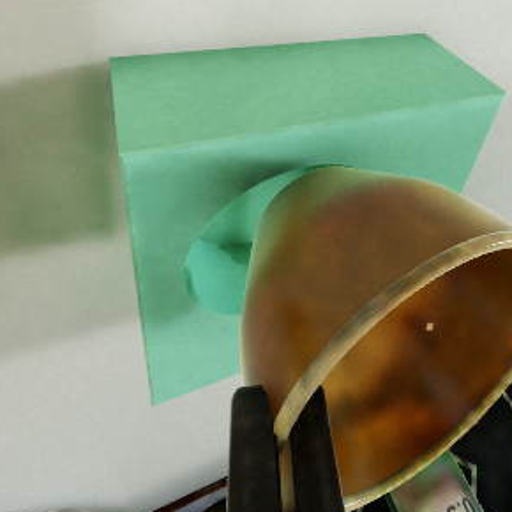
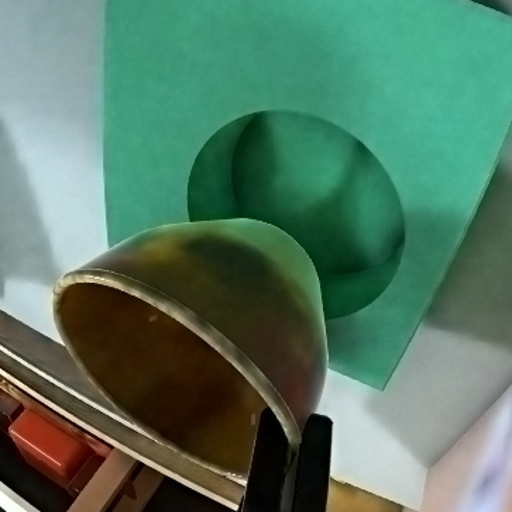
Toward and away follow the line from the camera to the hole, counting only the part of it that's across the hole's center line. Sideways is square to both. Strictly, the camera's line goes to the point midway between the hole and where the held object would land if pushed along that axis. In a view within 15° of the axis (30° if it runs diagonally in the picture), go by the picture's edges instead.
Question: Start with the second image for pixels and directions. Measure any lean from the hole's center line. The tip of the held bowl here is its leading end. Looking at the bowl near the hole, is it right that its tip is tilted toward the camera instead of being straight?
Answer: Yes
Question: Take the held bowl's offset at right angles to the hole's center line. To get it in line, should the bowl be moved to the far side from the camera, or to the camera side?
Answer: To the camera side, 15.3 mm.
